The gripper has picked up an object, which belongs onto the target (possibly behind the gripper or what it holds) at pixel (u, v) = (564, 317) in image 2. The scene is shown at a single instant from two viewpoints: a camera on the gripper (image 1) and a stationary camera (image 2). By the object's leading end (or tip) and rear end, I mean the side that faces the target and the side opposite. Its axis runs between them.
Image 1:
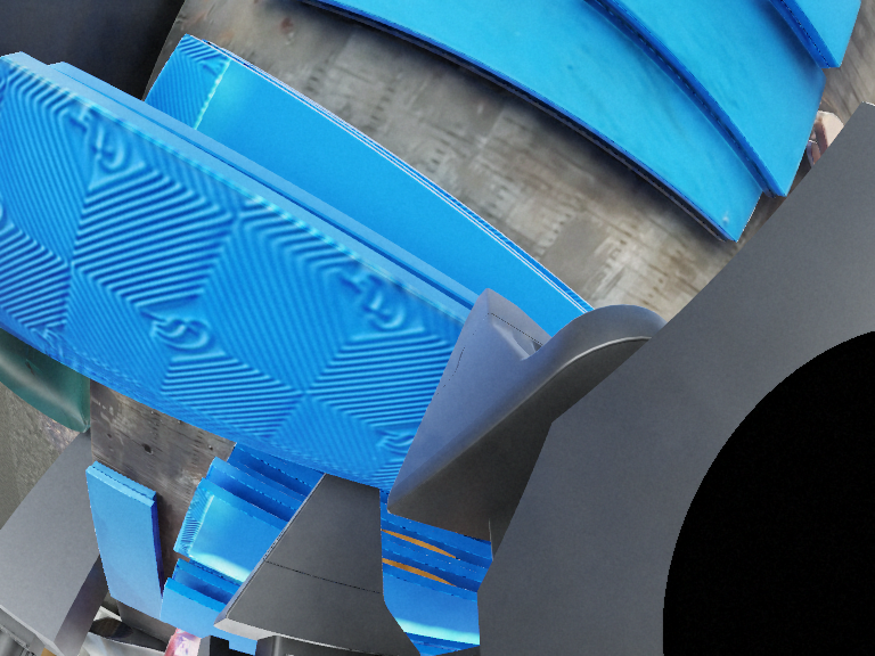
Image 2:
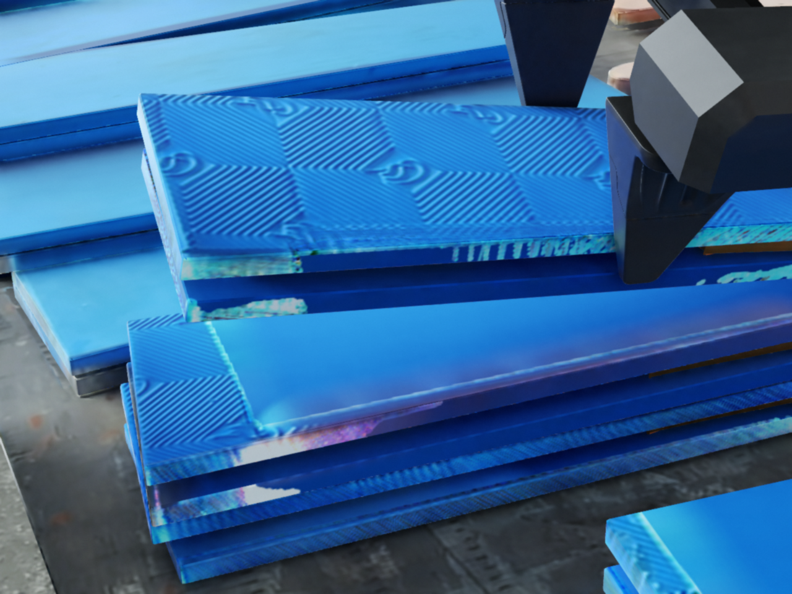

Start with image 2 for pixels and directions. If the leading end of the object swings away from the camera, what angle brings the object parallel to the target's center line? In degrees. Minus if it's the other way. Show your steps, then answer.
If it were straight, the object would be seen about 61° from end-on
It's seen about 58° from end-on
Its rear end leans 61 - 58 = 3° towards the camera, so its leading end points away from the camera
=> -3
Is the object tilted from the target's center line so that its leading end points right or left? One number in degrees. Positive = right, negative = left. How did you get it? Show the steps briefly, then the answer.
Leading end at (610, 234)
10 mm back along its center line: (619, 208)
If it were straight, that would be at (612, 206)
The difference has a component of 7.0 px right
At about 3.21 px/mm, that's 7.0 / 3.21 = 2.2 mm
Its rear end leans asin(2.2 / 10) = 13° that way, so its leading end points left
=> -13
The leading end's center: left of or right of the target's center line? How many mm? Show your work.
Leading end at (610, 234), target at (564, 317)
Gap along the axis ≈ 32.5 mm
Pushed straight on, it lands at (605, 321)
Its miss has a component of 40.3 px right
Scale that way ≈ 3.06 px/mm
Offset = 40.3 / 3.06 = 13.2 mm
=> right, 13.2 mm
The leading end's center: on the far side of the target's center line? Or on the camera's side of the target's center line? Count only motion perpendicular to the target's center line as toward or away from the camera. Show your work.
Image 2: leading end at (610, 234), target at (564, 317)
Image 1: leading end at (431, 386), target at (414, 314)
Let g be the gap along the axis, d the offset away from image 2's camera, and s the offset to the right in image 2
s ≈ 13.2 mm
In image 2 it looks 27.0 mm out along the axis: 0.85 g + 0.53 d - 0.01 s = 27.0
In image 1 it looks 6.5 mm across the axis (right is positive): 0.83 d + 0.55 s = 6.5
Solving: g = 32.5 mm, d = -0.9 mm
=> camera's side
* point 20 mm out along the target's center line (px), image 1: (413, 336)
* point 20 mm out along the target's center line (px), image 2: (567, 264)
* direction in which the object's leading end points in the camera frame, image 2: [-0.19, 0.79, 0.59]
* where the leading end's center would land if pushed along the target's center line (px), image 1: (429, 341)
